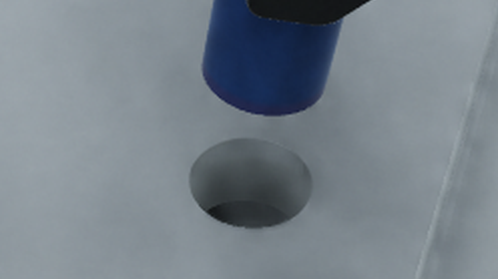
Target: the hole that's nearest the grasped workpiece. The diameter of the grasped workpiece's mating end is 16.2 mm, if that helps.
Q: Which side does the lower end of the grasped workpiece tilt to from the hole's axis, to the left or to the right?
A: left
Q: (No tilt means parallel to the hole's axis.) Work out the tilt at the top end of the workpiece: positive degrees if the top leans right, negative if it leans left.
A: +6°
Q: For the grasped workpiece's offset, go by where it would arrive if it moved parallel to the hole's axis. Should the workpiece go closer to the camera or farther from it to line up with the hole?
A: Farther
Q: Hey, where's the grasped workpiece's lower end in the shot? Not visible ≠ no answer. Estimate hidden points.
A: (263,75)
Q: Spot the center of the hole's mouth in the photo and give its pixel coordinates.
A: (250,181)
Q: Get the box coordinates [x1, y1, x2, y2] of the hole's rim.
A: [189, 137, 311, 227]
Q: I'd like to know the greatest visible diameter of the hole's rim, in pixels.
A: 123
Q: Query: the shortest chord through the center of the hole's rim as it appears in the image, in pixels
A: 89
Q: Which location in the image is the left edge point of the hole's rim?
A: (189,176)
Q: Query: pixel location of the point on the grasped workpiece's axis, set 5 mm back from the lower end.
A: (269,46)
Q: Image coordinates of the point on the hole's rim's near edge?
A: (246,227)
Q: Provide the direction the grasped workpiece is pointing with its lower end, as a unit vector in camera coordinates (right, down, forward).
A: [-0.02, 0.70, 0.72]
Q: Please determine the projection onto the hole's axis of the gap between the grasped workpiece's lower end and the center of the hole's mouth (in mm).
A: 22.3
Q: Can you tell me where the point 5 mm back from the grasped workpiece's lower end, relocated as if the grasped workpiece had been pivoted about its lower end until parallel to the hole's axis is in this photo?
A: (265,47)
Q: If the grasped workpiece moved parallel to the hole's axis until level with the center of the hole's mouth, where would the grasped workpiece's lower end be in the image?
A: (254,189)
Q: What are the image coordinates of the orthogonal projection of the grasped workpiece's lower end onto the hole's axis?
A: (259,67)
